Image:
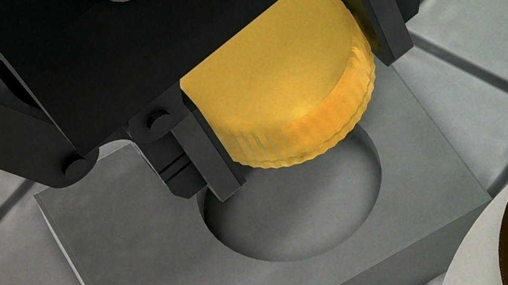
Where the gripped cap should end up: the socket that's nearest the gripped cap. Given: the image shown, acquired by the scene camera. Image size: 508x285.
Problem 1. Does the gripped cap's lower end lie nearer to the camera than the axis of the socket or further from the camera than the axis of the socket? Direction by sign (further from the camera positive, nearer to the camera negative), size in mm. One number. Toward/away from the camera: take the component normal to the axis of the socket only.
2.0

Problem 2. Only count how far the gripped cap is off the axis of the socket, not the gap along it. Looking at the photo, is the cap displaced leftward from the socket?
No

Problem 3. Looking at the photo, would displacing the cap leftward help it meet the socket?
Yes

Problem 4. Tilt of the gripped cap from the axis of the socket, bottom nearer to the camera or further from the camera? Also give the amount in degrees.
Further, 1 deg
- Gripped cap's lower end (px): (285, 86)
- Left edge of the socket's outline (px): (198, 207)
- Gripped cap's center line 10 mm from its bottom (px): (270, 62)
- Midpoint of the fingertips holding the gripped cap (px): (285, 85)
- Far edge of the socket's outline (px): (266, 107)
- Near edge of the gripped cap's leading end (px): (308, 161)
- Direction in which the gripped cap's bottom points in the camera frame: [0.32, 0.49, 0.81]
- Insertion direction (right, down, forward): [0.18, 0.55, 0.82]
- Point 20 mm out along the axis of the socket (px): (272, 130)
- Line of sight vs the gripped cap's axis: 37 deg

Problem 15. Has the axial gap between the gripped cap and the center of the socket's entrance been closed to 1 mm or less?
No
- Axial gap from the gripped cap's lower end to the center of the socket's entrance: 31.2 mm
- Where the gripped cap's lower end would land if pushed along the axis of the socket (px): (308, 166)
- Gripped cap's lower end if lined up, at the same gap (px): (263, 101)
